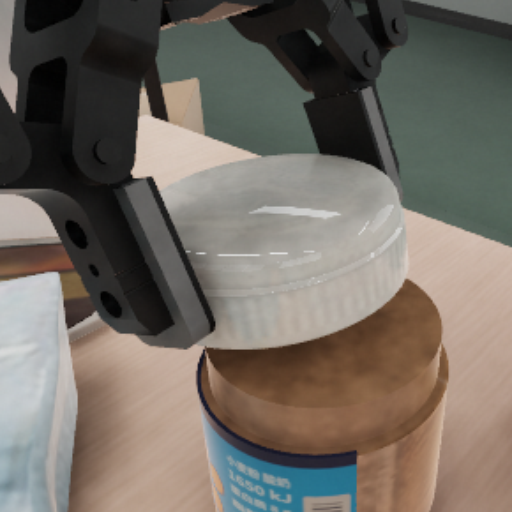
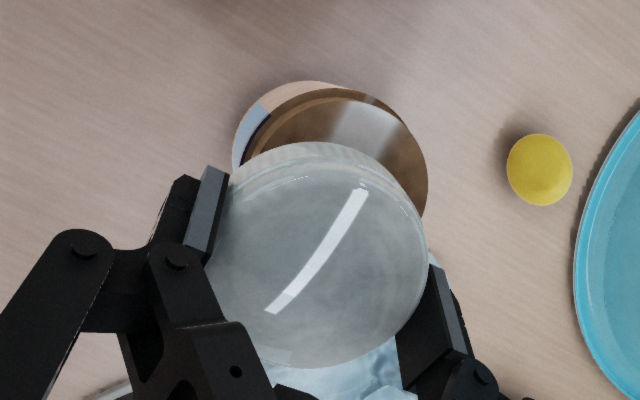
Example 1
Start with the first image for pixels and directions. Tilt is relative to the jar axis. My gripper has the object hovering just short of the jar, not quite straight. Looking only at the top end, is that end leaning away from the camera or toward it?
Away from the camera.
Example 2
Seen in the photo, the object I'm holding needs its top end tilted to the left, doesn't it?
No
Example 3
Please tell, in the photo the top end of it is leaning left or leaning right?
left
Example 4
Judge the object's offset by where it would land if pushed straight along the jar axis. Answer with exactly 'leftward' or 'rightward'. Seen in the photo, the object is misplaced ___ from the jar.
leftward
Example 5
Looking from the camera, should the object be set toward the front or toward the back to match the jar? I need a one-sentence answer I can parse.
It should be set toward the front.
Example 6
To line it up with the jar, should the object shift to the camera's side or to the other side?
the camera's side
